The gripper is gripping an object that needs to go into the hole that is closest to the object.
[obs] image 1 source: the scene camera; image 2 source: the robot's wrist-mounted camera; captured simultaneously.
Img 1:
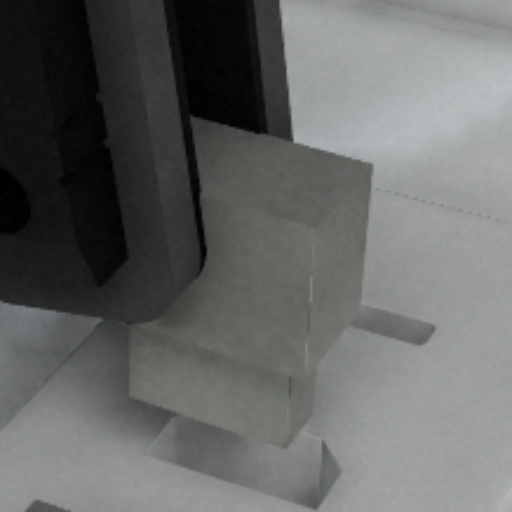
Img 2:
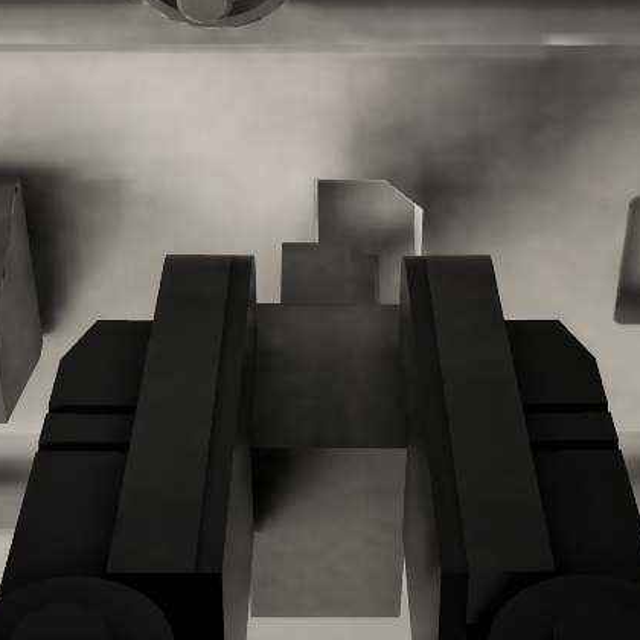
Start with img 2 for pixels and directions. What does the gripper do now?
Shift the object 3.9 mm right and 1.1 mm away from the camera. Then guide it straight in.
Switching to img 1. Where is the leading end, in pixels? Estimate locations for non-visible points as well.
[225, 399]
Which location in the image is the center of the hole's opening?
[250, 451]
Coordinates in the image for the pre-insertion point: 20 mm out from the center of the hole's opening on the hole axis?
[256, 284]
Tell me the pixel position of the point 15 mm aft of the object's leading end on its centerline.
[231, 267]
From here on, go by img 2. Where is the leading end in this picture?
[326, 310]
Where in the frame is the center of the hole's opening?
[368, 255]
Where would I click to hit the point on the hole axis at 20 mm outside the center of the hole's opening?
[371, 407]
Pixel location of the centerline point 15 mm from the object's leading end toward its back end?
[327, 434]
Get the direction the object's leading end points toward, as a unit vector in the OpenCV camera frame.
[-0.02, -0.62, 0.79]
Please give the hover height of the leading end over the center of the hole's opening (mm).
8.8 mm
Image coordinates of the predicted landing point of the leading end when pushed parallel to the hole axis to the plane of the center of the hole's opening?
[327, 247]
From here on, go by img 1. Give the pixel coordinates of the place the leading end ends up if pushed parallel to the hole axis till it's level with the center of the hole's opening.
[224, 470]
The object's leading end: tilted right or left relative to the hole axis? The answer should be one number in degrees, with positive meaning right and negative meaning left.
-1
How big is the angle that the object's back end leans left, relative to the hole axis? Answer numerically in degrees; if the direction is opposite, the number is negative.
-1
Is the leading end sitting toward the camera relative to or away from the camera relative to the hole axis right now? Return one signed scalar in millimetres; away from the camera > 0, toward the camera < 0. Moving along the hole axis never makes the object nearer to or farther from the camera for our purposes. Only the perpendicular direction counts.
-3.1
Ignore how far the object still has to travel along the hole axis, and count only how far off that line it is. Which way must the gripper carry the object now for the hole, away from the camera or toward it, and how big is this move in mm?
Away from the camera, 3.1 mm.
